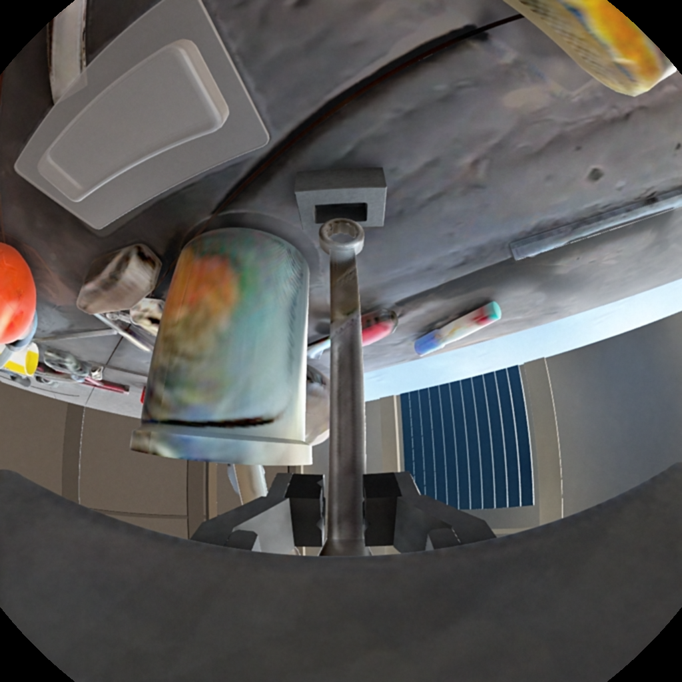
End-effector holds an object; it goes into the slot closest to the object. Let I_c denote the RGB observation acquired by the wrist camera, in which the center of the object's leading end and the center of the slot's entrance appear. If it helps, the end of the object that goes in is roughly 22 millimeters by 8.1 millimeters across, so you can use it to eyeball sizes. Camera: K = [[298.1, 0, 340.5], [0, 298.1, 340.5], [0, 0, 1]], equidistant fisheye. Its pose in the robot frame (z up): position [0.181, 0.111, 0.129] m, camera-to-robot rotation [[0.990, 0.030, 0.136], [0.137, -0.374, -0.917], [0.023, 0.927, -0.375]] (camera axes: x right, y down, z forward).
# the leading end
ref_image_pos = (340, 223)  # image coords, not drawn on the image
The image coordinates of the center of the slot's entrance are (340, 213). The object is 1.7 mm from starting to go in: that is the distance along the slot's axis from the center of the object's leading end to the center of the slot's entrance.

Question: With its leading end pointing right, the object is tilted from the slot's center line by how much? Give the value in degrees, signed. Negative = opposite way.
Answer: 0.8
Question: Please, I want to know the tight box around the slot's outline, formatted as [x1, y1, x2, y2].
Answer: [311, 202, 367, 223]
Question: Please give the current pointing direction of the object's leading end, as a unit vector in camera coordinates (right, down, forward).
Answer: [-0.01, -0.88, 0.47]
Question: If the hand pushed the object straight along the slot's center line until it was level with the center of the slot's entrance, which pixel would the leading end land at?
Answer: (340, 221)
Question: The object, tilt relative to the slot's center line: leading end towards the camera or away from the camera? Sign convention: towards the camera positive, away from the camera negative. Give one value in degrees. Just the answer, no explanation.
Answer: -5.8
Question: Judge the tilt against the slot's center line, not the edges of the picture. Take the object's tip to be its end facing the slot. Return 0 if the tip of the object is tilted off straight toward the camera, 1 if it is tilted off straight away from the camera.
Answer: 1
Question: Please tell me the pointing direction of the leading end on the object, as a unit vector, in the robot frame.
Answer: [0.03, -0.10, -0.99]
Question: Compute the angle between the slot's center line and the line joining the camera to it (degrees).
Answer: 43.4
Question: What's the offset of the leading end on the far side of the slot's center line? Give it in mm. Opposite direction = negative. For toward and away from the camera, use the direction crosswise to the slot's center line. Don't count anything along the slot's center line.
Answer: 5.9
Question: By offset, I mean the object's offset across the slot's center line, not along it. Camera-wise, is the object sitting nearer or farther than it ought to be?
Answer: farther
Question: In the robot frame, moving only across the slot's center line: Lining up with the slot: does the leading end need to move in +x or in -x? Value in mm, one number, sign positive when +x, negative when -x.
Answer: -0.9
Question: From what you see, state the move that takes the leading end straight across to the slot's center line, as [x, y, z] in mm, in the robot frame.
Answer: [-0.9, 5.8, 0.0]
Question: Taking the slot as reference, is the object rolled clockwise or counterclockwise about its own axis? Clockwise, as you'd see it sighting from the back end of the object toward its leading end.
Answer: clockwise
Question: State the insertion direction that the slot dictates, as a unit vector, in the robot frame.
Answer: [0.00, 0.00, -1.00]
